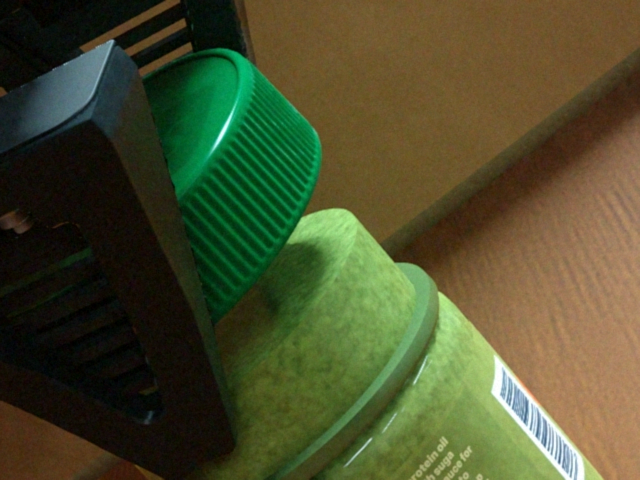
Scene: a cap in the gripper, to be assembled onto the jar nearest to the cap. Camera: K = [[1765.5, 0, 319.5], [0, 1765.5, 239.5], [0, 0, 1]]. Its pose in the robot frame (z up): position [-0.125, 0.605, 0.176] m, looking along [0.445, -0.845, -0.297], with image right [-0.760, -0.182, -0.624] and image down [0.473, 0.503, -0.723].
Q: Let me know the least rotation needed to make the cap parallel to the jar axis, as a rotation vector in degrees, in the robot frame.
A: [8, 1, 0]
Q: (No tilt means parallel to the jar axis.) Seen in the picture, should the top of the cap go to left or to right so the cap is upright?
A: right
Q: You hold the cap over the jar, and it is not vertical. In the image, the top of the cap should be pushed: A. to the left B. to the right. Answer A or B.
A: B
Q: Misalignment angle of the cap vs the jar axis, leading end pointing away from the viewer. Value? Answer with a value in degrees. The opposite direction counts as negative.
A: 7.2
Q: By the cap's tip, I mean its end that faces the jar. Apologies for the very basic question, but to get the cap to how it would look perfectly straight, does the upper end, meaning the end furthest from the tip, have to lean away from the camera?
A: Yes
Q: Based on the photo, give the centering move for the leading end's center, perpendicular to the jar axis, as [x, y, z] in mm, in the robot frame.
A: [0.8, 0.2, 0.0]
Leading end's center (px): [175, 256]
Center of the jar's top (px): [227, 320]
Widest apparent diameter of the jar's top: 330 px
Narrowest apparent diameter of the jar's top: 98 px
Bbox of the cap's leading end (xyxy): [37, 121, 322, 404]
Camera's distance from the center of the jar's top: 32.1 cm
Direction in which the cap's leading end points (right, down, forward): [0.62, 0.66, 0.42]
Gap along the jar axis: 15.4 mm
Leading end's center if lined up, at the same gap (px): [172, 259]
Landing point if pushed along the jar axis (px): [230, 317]
